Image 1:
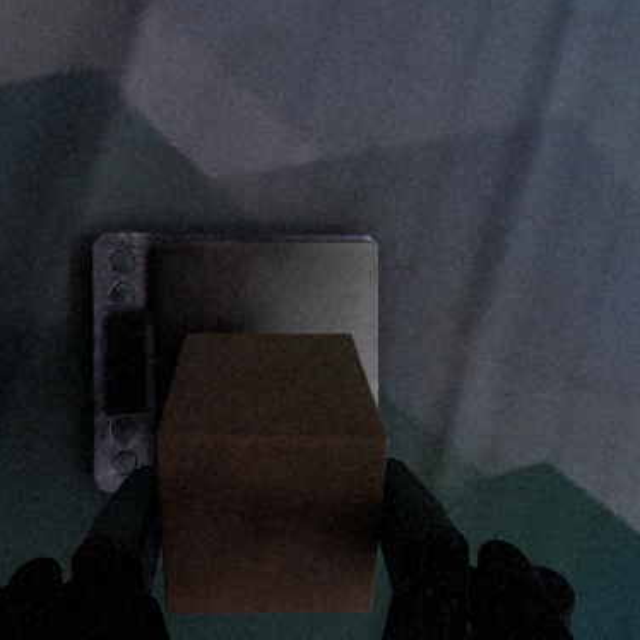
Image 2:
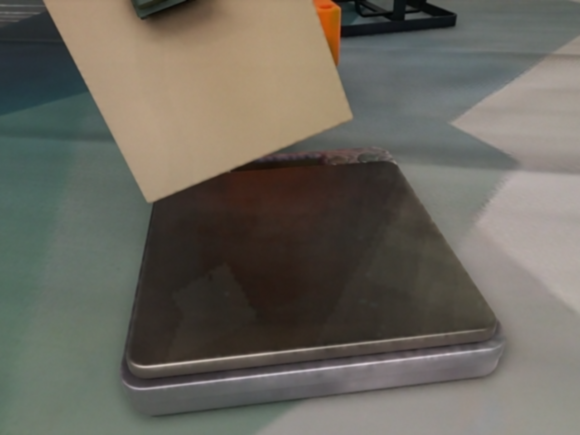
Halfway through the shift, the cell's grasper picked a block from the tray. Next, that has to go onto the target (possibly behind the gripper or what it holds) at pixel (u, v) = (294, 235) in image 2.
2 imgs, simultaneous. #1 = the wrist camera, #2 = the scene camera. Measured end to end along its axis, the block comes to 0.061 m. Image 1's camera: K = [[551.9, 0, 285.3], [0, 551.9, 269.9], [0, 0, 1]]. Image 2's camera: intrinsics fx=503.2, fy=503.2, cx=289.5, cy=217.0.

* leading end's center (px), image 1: x=268, y=405
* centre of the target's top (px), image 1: x=274, y=356
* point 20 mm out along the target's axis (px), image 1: x=288, y=364
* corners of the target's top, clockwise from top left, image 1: x=152, y=238, x=379, y=239, x=380, y=459, x=155, y=487
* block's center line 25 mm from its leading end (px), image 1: x=269, y=448
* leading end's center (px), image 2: x=248, y=142
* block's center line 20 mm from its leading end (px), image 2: x=223, y=83
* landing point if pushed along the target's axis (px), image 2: x=254, y=220
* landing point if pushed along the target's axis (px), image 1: x=249, y=387
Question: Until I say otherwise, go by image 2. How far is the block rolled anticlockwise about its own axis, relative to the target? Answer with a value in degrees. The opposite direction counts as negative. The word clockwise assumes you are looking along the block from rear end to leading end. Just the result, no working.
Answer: 2
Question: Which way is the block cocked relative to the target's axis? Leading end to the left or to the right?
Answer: right
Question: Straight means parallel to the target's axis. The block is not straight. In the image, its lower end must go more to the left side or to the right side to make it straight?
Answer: left
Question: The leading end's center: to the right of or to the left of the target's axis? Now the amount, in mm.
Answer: 13.7 mm left
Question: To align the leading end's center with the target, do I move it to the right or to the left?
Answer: right
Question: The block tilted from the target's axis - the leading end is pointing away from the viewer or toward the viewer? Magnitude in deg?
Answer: 14 degrees toward
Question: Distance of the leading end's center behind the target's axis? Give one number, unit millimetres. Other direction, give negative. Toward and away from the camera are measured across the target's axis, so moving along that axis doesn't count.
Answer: 10.5
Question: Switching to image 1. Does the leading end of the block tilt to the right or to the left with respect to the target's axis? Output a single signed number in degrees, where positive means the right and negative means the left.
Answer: 14
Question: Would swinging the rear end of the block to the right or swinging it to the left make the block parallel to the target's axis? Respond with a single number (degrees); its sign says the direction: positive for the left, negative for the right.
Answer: -14
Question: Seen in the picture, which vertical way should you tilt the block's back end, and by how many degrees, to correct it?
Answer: Up, 18°
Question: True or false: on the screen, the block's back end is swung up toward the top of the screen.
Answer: False
